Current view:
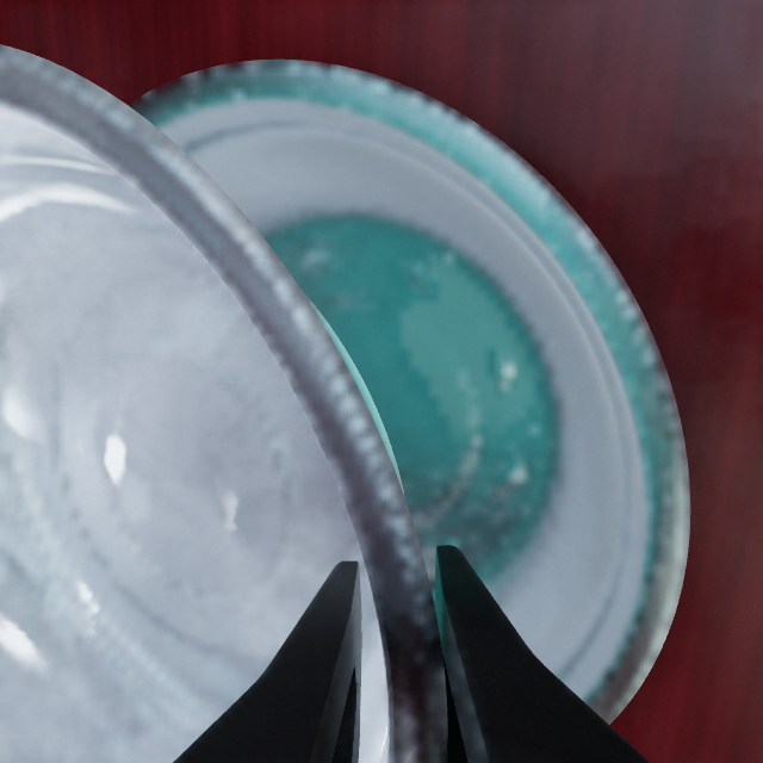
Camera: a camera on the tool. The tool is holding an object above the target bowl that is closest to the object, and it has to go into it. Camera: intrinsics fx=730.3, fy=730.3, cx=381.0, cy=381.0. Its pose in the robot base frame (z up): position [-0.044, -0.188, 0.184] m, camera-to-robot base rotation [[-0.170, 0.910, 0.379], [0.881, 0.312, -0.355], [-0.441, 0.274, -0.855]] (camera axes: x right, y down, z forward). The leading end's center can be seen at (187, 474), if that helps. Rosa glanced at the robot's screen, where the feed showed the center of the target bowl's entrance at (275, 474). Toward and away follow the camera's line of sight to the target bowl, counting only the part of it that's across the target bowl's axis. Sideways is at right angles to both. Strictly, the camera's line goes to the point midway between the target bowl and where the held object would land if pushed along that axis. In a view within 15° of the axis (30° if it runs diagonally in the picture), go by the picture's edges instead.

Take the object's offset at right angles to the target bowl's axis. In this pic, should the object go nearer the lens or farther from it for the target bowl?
Nearer
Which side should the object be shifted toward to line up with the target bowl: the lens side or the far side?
the lens side
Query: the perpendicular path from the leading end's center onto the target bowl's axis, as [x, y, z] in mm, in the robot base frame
[-0.7, 16.0, 0.0]
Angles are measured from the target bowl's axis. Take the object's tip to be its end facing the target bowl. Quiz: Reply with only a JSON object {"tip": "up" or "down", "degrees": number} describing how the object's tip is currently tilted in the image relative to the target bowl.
{"tip": "down", "degrees": 3}
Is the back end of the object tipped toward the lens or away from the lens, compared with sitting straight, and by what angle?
Away from the lens, 2°
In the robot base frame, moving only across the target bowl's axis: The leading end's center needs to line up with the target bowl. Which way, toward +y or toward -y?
+y
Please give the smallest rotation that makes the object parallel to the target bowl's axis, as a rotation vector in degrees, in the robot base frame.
[-4, 0, 0]
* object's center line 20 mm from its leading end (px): (121, 507)
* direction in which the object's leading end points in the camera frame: [0.49, -0.25, 0.83]
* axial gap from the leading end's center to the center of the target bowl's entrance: 1.34 cm
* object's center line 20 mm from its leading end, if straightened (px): (125, 510)
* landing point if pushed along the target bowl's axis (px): (223, 454)
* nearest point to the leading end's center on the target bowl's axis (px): (242, 496)
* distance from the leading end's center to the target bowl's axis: 1.60 cm
